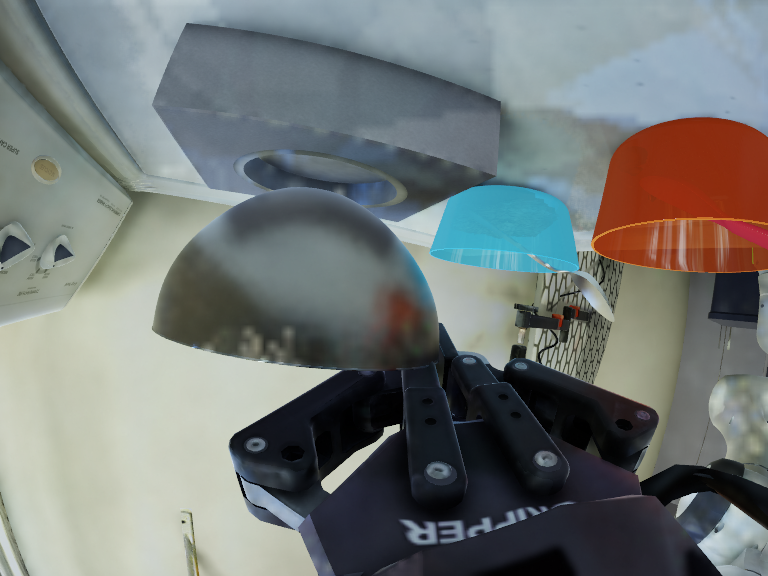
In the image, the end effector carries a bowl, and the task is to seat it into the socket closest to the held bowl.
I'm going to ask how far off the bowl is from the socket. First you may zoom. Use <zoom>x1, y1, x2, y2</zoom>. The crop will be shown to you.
<zoom>70, 0, 510, 440</zoom>
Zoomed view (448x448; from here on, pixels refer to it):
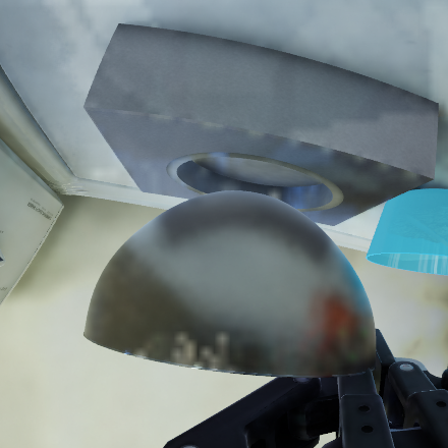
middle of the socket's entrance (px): (254, 187)
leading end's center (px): (250, 203)
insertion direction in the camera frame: [0.15, -0.99, 0.03]
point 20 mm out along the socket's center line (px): (247, 225)
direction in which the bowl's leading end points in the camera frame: [0.13, -0.99, 0.07]
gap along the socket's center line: 14.6 mm
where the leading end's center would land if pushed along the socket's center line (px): (256, 172)
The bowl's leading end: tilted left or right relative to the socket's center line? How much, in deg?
left, 1°
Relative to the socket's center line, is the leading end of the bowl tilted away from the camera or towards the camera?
away
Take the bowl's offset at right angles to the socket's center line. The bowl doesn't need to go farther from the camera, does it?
Yes, it does.
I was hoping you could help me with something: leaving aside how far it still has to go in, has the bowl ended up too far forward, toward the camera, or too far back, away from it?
forward
